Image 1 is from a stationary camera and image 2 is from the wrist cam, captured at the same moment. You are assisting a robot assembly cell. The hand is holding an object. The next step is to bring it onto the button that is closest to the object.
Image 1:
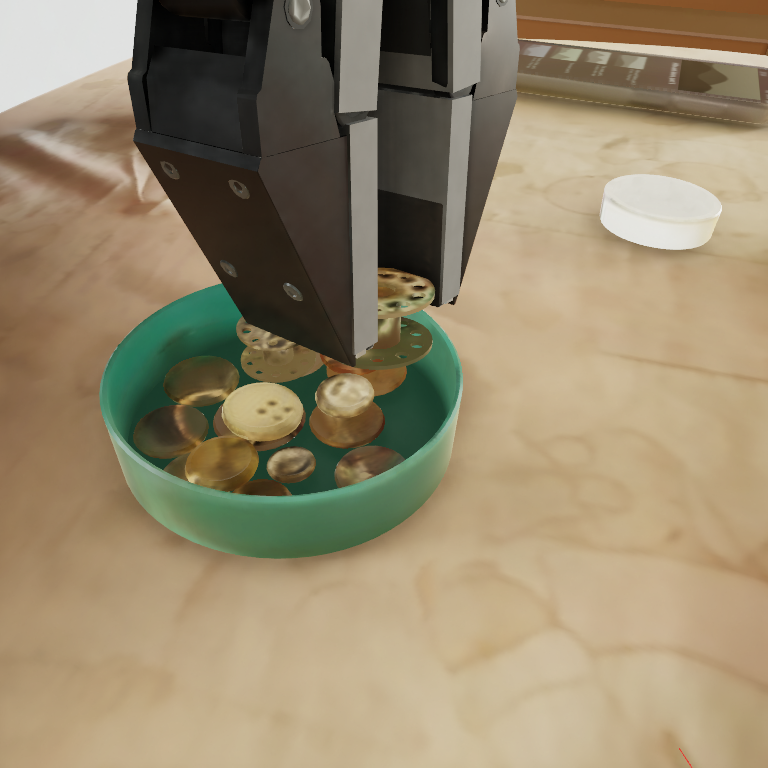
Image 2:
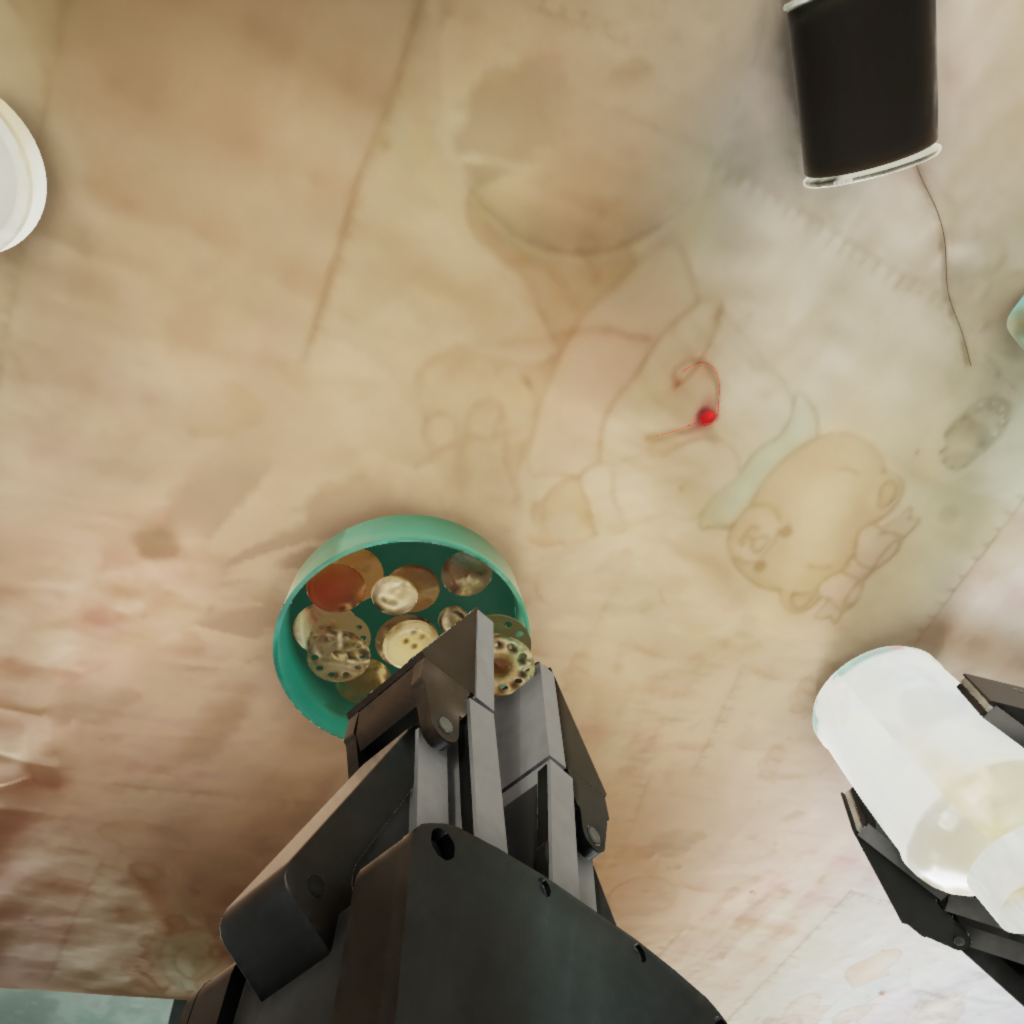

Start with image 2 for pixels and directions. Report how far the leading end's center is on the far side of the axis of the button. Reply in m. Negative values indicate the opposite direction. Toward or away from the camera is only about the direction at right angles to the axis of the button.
0.0010
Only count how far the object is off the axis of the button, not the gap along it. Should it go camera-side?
Yes.
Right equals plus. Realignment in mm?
-4.6 mm
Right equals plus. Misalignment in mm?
4.6 mm
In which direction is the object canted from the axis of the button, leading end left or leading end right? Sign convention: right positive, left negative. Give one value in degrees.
7
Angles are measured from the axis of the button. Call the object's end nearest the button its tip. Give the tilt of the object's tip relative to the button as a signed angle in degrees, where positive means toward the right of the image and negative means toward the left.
+7°
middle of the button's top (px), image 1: (373, 470)
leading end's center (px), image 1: (378, 342)
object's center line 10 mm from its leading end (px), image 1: (378, 294)
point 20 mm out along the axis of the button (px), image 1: (374, 405)
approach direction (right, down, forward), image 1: [-0.03, 0.77, 0.63]
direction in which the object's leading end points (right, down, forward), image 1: [0.00, 0.85, 0.53]
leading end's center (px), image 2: (496, 643)
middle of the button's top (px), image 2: (467, 575)
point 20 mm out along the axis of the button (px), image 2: (473, 606)
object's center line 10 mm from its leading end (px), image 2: (497, 664)
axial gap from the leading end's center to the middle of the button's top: 0.0399 m
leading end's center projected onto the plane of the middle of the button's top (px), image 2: (480, 574)
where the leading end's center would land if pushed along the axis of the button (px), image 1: (374, 485)
